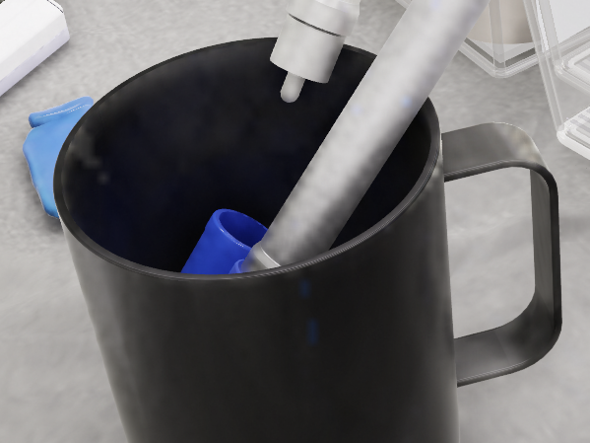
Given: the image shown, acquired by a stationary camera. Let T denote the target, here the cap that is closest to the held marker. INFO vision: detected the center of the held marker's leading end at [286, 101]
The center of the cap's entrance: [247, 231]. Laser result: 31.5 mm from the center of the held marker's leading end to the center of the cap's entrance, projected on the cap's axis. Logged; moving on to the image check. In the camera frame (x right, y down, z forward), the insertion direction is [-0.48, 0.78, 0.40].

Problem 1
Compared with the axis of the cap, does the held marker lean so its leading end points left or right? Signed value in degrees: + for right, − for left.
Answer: 9
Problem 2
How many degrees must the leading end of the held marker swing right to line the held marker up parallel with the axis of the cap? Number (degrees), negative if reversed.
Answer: -9
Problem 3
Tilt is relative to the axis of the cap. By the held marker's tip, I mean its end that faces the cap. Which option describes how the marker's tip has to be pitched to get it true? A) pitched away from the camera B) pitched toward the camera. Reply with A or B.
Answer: A
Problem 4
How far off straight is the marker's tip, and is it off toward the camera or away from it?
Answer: 7°, toward the camera
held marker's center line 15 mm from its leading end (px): [311, 38]
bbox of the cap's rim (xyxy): [219, 211, 276, 252]
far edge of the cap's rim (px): [254, 220]
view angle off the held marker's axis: 80 degrees
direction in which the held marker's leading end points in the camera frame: [-0.37, 0.89, 0.28]
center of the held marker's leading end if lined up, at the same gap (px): [316, 118]
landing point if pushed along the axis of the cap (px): [218, 215]
